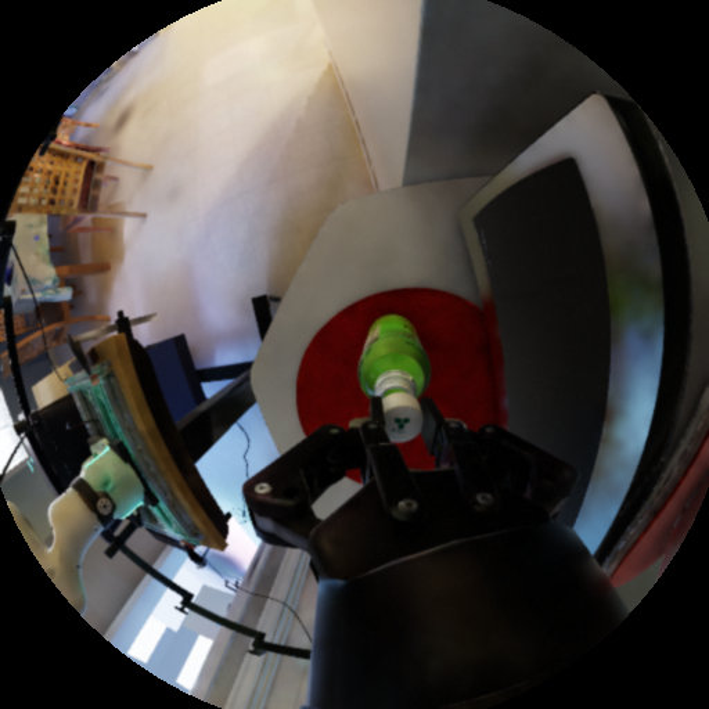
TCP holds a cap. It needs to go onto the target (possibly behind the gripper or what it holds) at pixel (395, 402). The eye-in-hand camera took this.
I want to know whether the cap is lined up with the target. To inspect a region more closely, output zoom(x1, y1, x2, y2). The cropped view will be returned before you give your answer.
zoom(320, 350, 460, 490)
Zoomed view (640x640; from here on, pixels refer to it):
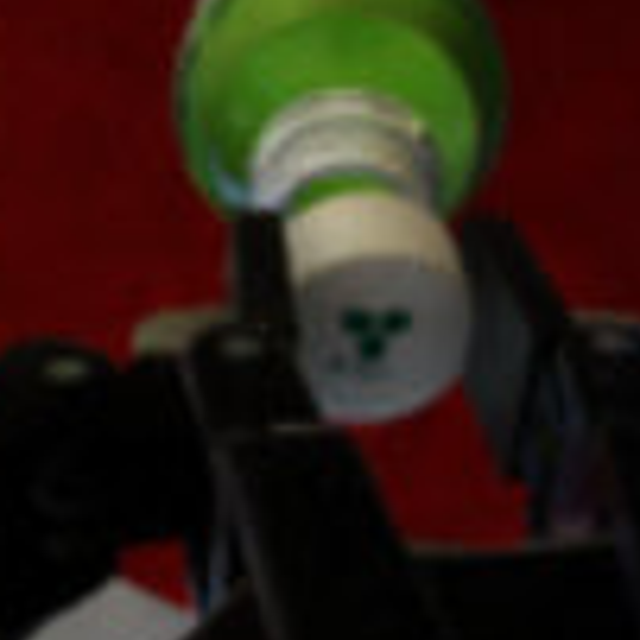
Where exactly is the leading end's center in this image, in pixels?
[358, 276]
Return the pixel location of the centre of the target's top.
[348, 237]
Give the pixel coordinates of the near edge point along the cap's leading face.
[354, 188]
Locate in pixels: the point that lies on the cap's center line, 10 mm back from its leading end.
[366, 313]
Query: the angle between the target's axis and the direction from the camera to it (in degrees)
27
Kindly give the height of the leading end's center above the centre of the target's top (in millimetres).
3.5
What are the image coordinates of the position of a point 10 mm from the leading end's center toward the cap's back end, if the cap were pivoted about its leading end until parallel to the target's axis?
[360, 309]
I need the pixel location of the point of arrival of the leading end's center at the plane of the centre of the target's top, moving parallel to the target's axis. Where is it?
[357, 264]
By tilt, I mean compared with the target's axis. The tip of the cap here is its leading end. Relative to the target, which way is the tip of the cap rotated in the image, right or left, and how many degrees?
Left, 5 degrees
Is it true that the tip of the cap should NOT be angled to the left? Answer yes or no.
yes
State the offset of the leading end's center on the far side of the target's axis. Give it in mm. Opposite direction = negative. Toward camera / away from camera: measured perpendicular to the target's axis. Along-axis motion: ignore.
4.8
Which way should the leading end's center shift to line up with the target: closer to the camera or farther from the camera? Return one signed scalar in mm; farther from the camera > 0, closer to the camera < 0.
-4.8
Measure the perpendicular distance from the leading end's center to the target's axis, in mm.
5.0
